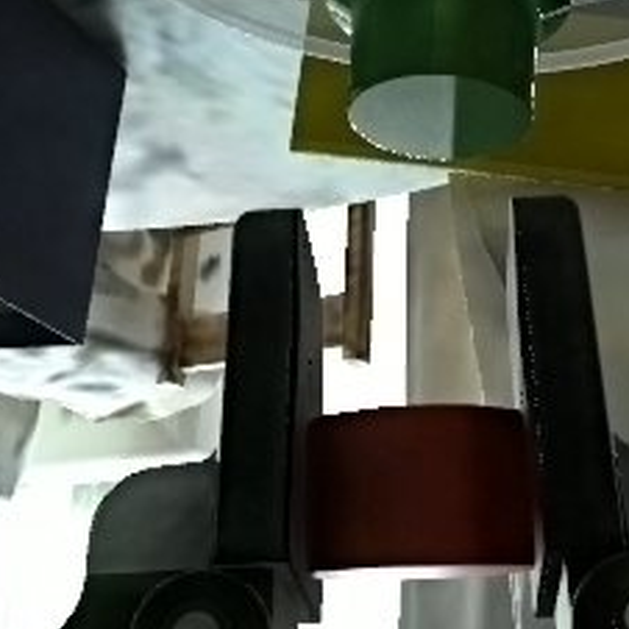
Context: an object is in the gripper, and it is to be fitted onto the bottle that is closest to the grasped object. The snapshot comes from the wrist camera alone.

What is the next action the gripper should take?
Tilt the object's back end 6.5° to the left and 4.7° toward the viewer, pivoting on its leading end. Shift the object 0.6 mm to the right and 1.9 mm toward the viewer. Then push it straight on.
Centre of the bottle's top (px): (439, 120)
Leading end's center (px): (415, 424)
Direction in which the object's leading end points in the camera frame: [-0.03, -0.95, 0.32]
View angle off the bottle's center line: 62.7°
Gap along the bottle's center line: 33.2 mm
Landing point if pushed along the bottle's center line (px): (434, 127)
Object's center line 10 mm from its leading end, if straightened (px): (408, 525)
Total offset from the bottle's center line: 2.0 mm
